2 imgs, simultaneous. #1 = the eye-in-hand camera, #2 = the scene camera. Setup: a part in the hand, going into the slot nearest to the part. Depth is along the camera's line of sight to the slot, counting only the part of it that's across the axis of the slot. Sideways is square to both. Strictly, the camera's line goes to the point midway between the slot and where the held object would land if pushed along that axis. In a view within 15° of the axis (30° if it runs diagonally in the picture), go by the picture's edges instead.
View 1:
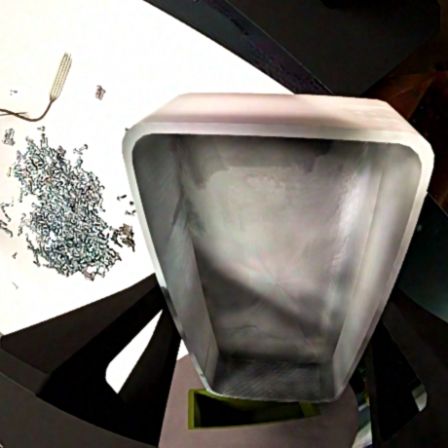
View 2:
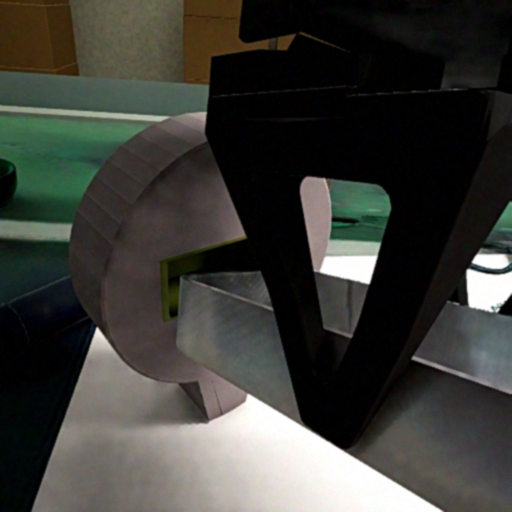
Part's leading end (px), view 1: (274, 380)
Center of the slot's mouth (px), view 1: (251, 405)
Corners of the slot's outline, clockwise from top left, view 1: (193, 390), (302, 380), (315, 414), (194, 427)
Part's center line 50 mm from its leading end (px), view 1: (274, 335)
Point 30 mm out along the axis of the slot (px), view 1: (249, 375)
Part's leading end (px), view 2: (242, 302)
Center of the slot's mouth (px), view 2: (235, 268)
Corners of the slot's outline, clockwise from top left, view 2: (167, 261), (293, 224), (288, 274), (169, 318)
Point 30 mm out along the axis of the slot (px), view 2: (277, 300)
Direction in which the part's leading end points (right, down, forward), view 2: [-0.65, -0.16, 0.75]
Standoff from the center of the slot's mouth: 23.2 mm
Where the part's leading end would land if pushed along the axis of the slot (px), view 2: (210, 276)
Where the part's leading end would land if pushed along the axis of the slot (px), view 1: (274, 402)
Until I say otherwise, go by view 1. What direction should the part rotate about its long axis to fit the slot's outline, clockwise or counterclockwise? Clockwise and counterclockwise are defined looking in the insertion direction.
Counterclockwise
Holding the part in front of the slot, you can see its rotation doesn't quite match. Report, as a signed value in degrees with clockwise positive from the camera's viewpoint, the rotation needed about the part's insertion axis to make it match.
-14 degrees
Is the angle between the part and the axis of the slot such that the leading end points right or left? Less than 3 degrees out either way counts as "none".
none
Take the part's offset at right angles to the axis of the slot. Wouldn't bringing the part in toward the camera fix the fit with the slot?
Yes
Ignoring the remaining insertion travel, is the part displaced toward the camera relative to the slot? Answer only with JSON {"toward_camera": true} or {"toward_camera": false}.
{"toward_camera": false}
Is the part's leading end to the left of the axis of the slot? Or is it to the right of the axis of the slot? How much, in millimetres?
Right, 12.8 mm
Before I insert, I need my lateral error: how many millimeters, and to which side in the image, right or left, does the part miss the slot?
12.8 mm, right
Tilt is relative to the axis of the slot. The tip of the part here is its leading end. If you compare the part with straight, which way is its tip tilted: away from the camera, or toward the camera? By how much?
Away from the camera, 15 degrees
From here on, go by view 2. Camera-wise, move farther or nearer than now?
Farther
